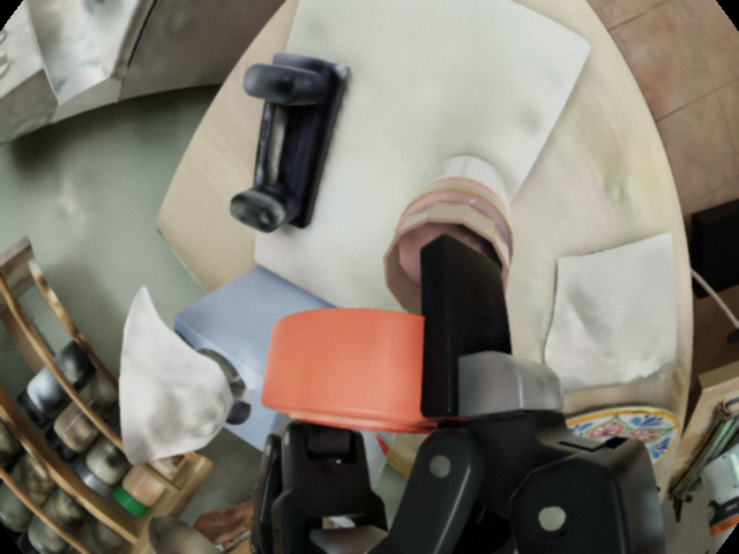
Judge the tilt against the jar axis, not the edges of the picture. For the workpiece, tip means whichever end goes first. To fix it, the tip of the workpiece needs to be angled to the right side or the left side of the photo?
It needs to be angled to the right side.
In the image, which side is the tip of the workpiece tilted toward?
Left
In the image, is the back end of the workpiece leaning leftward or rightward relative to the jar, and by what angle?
Rightward, 17°
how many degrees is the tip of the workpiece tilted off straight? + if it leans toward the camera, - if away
+23°
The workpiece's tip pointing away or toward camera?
toward
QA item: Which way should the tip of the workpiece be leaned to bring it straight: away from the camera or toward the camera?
The tip should be leaned 23° away from the camera.
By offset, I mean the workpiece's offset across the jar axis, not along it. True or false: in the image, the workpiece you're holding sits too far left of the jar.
True
